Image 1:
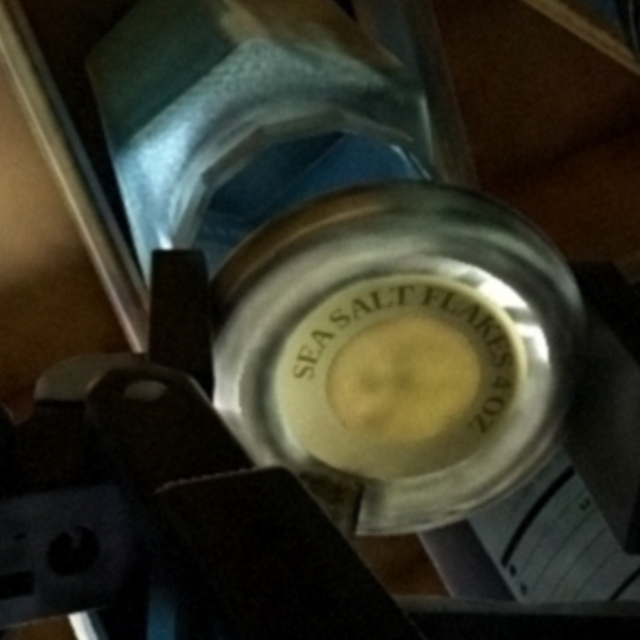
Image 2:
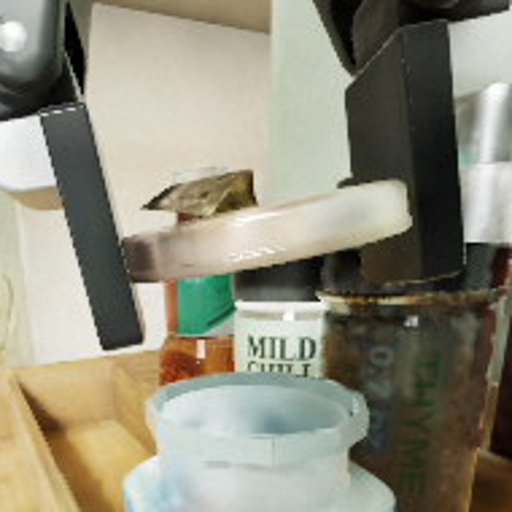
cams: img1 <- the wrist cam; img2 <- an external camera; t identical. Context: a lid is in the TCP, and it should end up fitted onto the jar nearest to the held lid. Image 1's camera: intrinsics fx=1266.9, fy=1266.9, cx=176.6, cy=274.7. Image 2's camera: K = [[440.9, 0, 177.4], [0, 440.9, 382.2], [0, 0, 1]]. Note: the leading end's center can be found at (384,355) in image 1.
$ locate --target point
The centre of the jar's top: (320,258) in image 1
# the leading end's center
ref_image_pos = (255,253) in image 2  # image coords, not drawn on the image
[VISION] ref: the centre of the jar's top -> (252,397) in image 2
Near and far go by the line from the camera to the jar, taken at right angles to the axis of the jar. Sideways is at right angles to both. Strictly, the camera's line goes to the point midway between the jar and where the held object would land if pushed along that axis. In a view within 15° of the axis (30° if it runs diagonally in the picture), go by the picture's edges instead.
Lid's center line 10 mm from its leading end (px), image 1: (397,401)
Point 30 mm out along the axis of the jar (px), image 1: (387,365)
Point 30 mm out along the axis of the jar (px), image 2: (252,239)
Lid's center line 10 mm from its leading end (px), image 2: (247,195)
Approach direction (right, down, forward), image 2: [0.04, 0.96, 0.27]
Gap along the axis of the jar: 27.4 mm
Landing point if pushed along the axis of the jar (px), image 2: (254,397)
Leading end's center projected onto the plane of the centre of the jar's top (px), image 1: (323,259)
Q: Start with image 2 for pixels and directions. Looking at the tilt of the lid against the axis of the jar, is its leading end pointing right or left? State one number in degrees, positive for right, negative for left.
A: +8
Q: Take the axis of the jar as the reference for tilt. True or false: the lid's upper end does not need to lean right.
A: false
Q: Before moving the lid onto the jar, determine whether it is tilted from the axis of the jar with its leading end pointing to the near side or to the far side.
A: Far side
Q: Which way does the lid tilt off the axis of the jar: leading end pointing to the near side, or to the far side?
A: Far side
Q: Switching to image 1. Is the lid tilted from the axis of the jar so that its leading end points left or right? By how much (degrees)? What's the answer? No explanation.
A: Right, 9°
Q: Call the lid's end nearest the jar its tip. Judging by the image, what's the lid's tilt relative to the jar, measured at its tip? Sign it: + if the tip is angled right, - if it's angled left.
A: 9°
